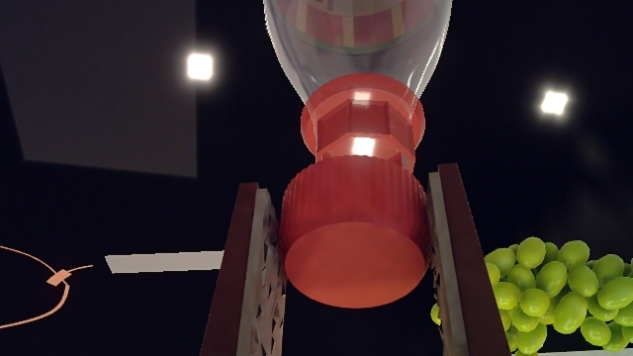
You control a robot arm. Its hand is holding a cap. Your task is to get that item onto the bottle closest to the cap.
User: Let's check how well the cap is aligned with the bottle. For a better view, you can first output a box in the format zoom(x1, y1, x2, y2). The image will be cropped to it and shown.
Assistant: zoom(190, 16, 530, 356)
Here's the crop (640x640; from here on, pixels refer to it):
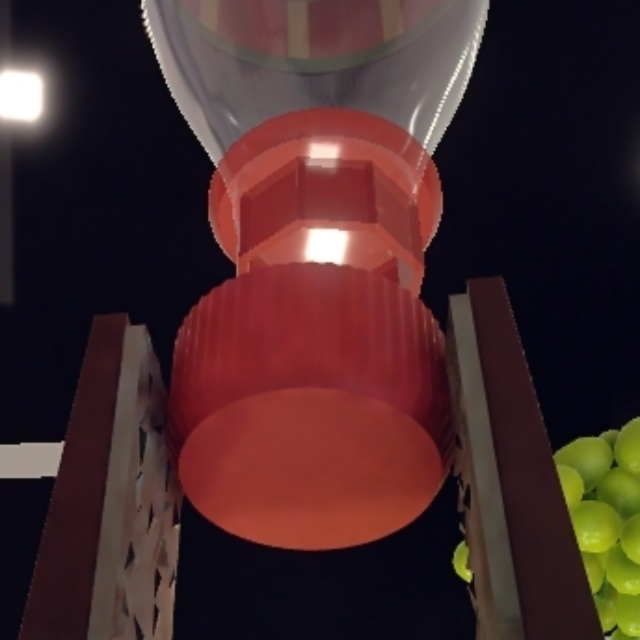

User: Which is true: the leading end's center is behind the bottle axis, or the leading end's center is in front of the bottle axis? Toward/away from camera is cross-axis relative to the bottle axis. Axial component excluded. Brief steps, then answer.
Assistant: Leading end at (309, 360), bottle at (328, 290)
Gap along the axis ≈ 19.4 mm
Pushed straight on, it lands at (306, 245)
Its miss has a component of 46.0 px toward the viewer
Scale that way ≈ 5.87 px/mm
Offset = 46.0 / 5.87 = 7.8 mm
Final answer: in front

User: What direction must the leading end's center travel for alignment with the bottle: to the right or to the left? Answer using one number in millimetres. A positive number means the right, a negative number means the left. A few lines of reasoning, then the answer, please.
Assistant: Leading end at (309, 360), bottle at (328, 290)
Gap along the axis ≈ 19.4 mm
Pushed straight on, it lands at (306, 245)
Its miss has a component of 19.7 px to the left
Scale that way ≈ 8.0 px/mm
Offset = 19.7 / 8.0 = 2.5 mm
Final answer: +2.5

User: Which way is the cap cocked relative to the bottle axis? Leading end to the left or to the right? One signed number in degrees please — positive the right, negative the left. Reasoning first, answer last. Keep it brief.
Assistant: Leading end at (309, 360)
10 mm back along its center line: (309, 429)
If it were straight, that would be at (311, 429)
The difference has a component of 1.8 px to the left
At about 9.42 px/mm, that's 1.8 / 9.42 = 0.2 mm
Its back end leans asin(0.2 / 10) = 1° that way, so its leading end points to the right
Final answer: +1

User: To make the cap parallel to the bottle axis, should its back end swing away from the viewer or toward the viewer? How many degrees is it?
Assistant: 0°

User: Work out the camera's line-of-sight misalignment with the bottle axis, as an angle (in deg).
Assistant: 44

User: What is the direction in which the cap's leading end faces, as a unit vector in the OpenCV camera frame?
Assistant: [0.04, -0.70, 0.71]

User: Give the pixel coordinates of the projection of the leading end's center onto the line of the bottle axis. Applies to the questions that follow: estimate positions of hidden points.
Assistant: (332, 405)
